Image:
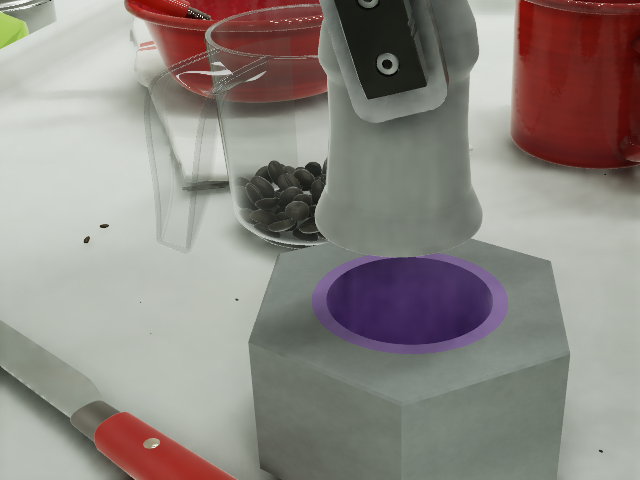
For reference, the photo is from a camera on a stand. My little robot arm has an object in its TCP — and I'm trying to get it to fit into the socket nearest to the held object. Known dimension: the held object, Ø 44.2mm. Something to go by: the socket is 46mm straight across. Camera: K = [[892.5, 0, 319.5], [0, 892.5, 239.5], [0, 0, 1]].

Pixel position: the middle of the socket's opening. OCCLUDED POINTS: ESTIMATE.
[408, 297]
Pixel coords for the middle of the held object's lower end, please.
[398, 219]
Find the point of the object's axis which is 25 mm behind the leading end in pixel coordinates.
[398, 130]
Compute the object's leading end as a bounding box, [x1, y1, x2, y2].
[315, 185, 481, 259]
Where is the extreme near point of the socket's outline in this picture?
[409, 344]
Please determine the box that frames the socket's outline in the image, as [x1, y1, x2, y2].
[326, 257, 492, 344]
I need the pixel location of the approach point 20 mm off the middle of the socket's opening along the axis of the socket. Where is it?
[409, 233]
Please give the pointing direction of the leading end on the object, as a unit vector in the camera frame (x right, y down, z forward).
[0.04, 0.89, 0.46]
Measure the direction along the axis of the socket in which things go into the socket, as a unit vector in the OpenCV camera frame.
[0.04, 0.88, 0.47]
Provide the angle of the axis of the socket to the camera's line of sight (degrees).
58°
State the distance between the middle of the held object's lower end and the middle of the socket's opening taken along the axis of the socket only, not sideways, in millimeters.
23.9 mm
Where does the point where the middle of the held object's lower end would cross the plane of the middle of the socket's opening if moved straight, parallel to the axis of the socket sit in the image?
[398, 295]
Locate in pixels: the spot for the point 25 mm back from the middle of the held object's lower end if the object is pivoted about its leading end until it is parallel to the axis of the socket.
[398, 131]
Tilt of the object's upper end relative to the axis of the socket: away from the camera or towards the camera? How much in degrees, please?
0°
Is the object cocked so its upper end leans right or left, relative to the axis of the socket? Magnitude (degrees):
0°
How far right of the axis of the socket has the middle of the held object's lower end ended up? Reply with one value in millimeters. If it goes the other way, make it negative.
-3.0
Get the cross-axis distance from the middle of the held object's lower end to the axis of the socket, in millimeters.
3.1 mm
